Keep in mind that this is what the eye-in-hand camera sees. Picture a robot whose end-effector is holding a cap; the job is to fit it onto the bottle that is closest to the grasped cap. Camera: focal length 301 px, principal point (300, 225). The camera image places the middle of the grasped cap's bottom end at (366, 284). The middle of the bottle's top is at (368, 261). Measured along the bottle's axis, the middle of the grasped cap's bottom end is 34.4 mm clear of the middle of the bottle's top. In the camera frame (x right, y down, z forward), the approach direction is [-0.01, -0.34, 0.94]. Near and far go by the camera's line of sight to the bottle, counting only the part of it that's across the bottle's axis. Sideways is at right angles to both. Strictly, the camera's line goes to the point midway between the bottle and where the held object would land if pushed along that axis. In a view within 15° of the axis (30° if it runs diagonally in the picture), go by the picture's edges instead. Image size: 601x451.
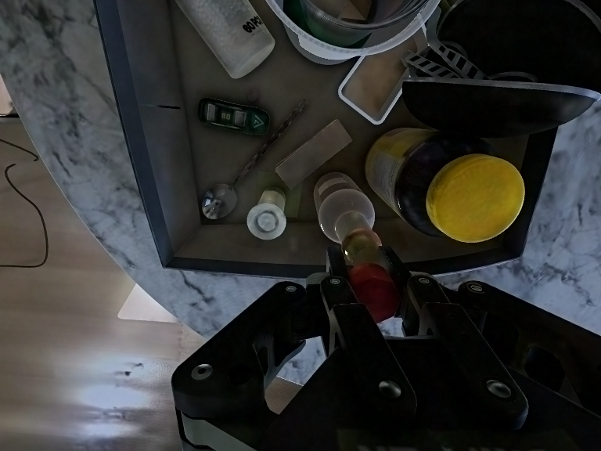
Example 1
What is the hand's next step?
Move the cap 5.8 mm right and 7.7 mm away from the camera. Then slide it straight on.
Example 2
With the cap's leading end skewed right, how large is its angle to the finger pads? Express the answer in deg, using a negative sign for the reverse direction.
0
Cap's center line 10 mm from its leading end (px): (371, 296)
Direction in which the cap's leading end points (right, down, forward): [-0.01, -0.32, 0.95]
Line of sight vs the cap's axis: 32°
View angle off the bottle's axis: 29°
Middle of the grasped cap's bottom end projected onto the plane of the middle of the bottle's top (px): (354, 254)
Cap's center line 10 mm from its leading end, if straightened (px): (371, 296)
